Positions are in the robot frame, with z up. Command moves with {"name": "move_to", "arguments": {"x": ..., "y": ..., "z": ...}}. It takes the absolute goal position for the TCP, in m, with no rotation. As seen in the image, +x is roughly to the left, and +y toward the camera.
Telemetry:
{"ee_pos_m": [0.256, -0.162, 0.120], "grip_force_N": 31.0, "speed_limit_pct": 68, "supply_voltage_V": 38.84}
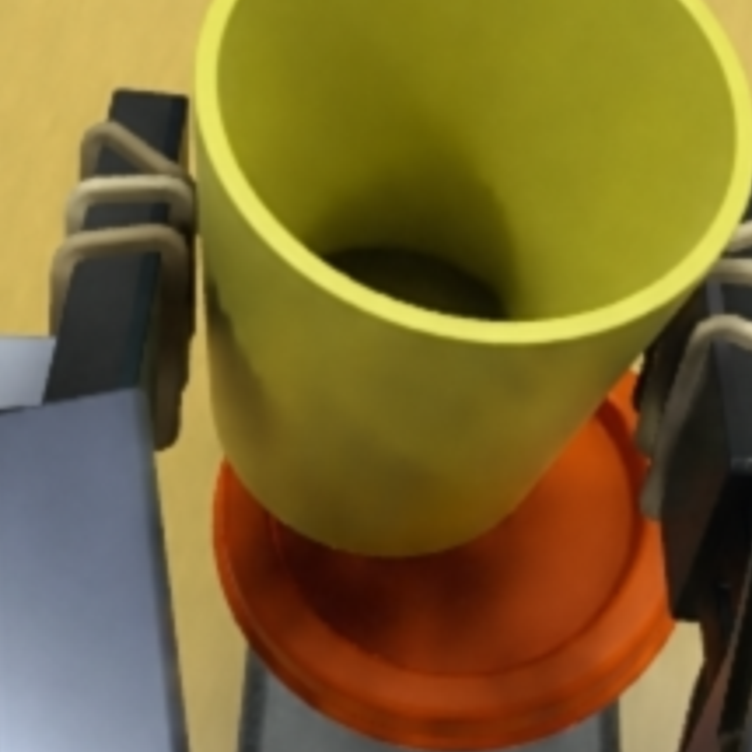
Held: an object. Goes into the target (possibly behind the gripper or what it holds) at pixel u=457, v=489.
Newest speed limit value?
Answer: 68%

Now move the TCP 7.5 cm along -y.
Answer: {"name": "move_to", "arguments": {"x": 0.256, "y": -0.237, "z": 0.120}}
